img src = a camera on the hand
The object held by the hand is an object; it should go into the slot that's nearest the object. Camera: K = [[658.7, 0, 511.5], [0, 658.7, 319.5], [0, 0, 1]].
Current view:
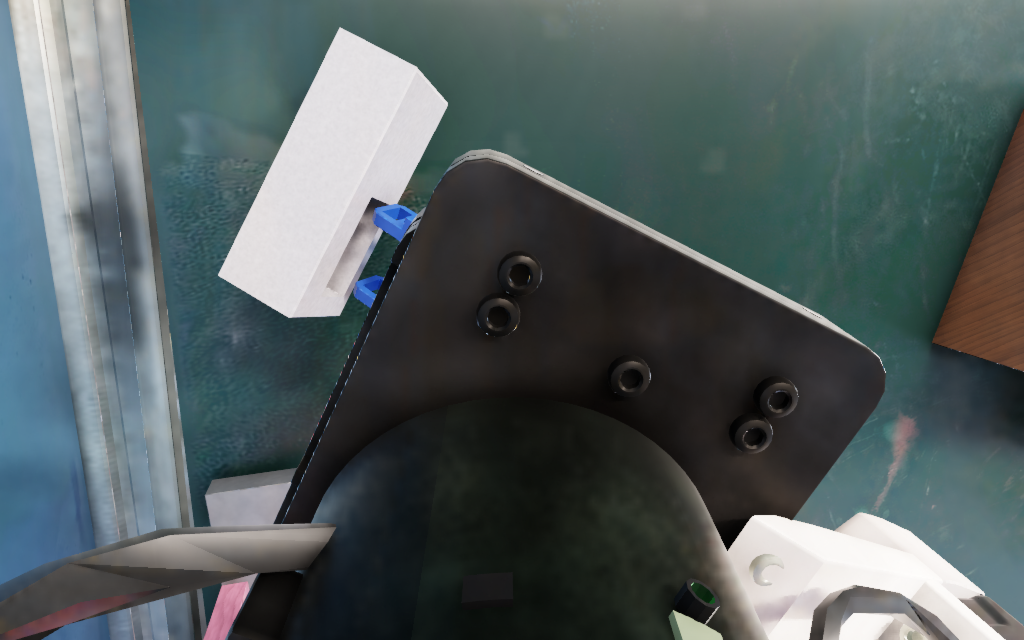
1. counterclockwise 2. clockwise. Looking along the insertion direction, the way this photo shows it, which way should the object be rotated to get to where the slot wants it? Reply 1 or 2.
2
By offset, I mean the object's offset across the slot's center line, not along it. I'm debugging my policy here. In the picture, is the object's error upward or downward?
Upward
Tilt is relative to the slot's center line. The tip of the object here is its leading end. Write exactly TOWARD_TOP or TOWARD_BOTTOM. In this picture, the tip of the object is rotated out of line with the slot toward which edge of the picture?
TOWARD_TOP
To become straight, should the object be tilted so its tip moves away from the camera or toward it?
It should be tilted so its tip moves toward the camera.
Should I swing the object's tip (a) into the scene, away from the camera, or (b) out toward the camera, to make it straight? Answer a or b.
b
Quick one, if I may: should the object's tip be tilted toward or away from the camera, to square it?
Toward
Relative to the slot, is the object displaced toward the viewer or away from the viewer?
Away from the viewer
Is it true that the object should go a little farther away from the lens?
No
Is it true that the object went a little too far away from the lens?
Yes
